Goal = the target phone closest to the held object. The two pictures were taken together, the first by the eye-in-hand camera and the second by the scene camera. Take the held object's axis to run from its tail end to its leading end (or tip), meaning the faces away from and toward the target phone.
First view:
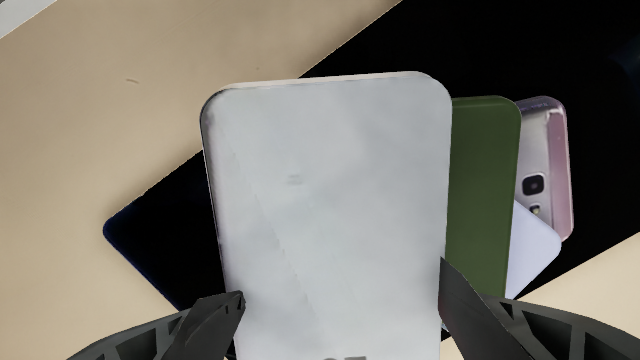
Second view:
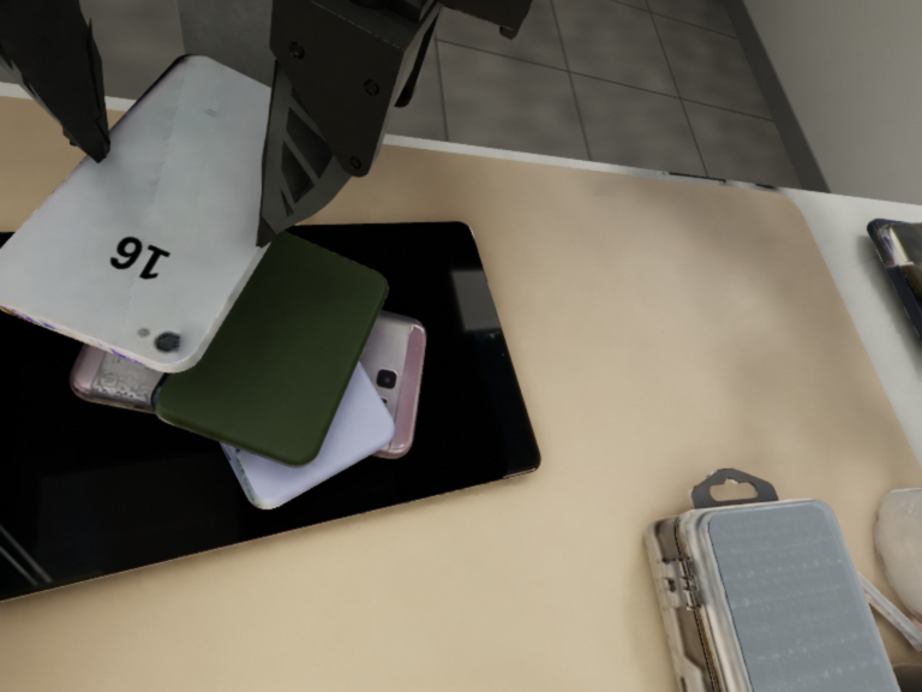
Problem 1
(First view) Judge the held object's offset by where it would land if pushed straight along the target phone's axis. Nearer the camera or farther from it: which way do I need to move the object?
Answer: Farther from it.
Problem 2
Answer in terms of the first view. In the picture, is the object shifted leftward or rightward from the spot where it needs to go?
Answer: It's shifted leftward.
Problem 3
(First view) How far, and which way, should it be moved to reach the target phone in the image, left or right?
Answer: 35.4 mm right
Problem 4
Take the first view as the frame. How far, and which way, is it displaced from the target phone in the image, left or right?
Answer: 35.4 mm left
